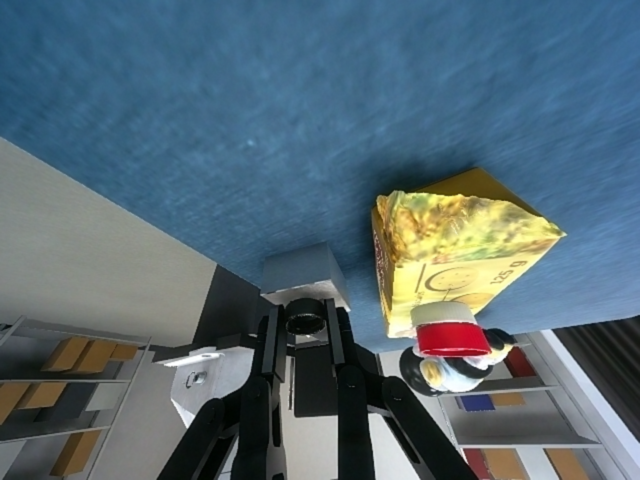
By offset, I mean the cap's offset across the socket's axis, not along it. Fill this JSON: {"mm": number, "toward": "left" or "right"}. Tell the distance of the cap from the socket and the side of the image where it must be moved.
{"mm": 2, "toward": "right"}
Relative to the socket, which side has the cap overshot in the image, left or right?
Left
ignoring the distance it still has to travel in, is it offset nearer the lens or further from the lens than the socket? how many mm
nearer the lens, 9 mm
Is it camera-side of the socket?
Yes.
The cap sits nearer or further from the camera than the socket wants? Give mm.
Nearer, 9 mm.
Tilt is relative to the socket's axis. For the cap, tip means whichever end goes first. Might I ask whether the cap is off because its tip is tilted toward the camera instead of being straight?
No
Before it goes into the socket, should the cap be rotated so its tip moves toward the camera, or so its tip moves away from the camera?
It should be rotated so its tip moves toward the camera.
